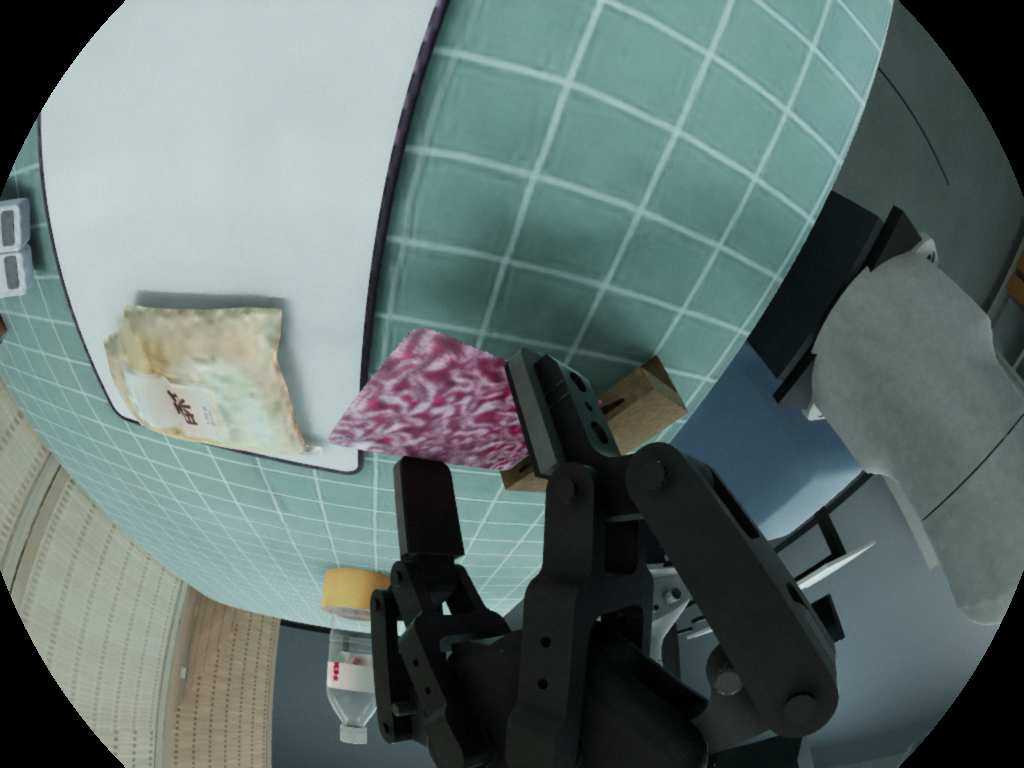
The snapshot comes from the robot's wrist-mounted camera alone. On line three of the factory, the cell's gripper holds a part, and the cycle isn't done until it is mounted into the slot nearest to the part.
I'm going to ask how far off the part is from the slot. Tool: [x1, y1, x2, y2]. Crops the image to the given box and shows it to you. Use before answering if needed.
[320, 190, 740, 610]
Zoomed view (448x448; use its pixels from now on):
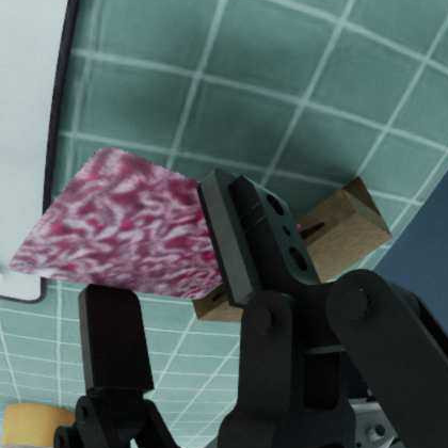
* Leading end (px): [247, 265]
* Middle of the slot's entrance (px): [262, 261]
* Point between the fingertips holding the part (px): [162, 254]
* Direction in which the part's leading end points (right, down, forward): [0.67, 0.24, 0.70]
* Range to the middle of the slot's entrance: 16.2 cm
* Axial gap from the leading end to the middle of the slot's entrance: 6 mm
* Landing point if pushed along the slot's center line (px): [257, 267]
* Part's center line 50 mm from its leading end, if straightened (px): [149, 241]
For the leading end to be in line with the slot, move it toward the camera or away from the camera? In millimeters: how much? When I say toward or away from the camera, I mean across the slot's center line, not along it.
Toward, 2 mm
